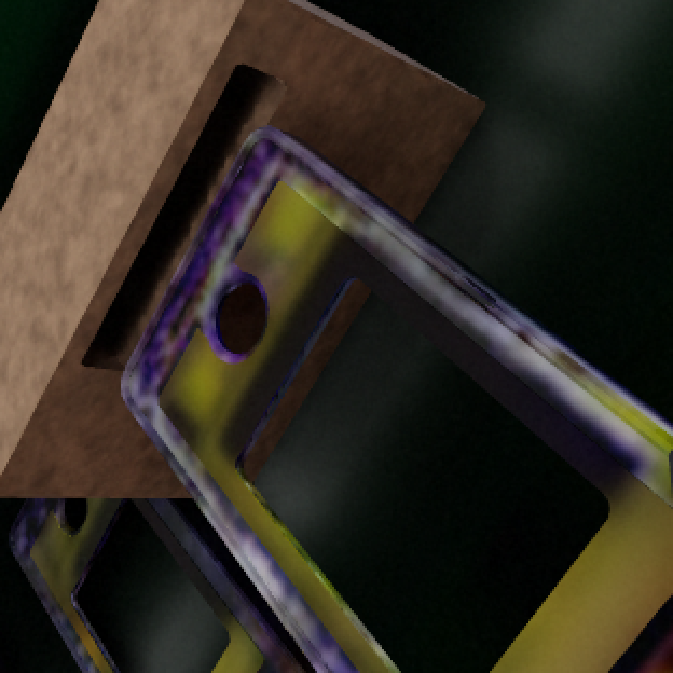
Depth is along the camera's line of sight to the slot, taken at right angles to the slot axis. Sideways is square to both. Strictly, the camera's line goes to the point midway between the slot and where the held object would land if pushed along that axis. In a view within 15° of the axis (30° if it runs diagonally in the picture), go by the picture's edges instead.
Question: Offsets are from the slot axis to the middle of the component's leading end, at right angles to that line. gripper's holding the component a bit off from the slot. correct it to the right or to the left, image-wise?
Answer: to the right
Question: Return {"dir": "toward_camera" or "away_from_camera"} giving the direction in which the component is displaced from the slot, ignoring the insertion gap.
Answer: {"dir": "away_from_camera"}
